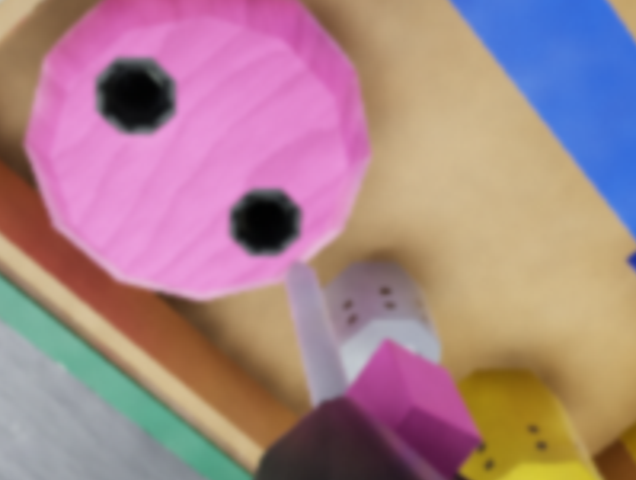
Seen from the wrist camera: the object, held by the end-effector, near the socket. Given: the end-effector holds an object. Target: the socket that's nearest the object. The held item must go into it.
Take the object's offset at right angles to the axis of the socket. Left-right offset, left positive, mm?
-3 mm
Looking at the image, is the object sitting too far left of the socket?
No
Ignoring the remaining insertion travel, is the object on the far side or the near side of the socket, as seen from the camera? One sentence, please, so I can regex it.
It is on the far side.
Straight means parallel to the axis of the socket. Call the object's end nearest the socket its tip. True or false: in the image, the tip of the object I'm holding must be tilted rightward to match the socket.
True
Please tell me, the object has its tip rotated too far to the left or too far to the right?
Too far to the left.
